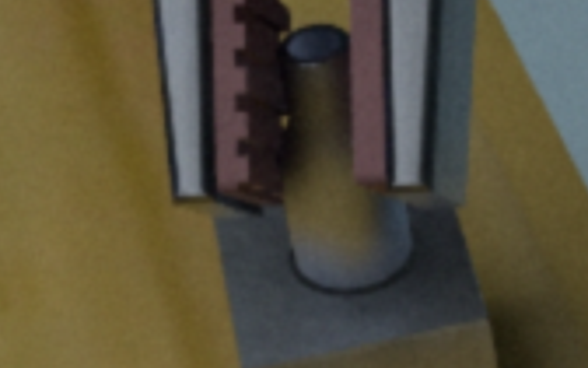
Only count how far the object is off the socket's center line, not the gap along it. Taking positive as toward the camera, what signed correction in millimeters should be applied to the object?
-1.7 mm

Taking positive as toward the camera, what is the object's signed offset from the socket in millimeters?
+1.7 mm

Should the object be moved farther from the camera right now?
Yes
